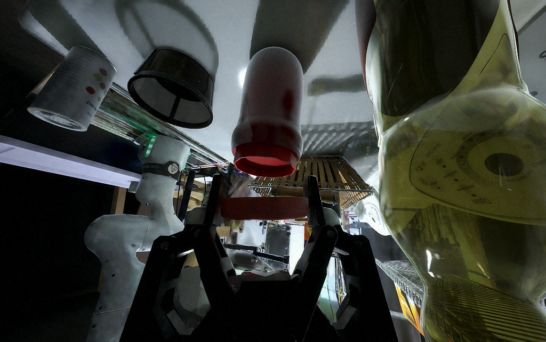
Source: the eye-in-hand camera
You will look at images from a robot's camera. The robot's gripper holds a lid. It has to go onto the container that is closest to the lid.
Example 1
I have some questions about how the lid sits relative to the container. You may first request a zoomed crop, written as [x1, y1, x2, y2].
[170, 100, 320, 250]
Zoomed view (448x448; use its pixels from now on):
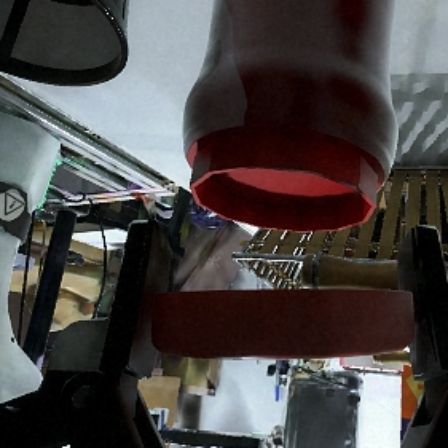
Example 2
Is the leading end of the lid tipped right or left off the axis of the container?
left
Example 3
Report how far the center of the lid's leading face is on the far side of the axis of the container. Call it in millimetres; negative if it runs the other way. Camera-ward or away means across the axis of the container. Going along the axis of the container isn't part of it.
-18.3
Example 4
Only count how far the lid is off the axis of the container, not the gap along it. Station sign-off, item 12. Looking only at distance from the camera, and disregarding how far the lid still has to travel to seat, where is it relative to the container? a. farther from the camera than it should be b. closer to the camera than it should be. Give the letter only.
b
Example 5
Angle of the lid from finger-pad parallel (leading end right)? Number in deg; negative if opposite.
-1
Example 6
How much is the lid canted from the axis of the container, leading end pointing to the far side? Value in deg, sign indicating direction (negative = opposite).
-8
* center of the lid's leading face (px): (284, 293)
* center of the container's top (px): (282, 205)
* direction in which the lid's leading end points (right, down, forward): [-0.01, -0.98, 0.19]
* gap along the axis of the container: 30.6 mm
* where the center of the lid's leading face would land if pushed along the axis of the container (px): (295, 184)
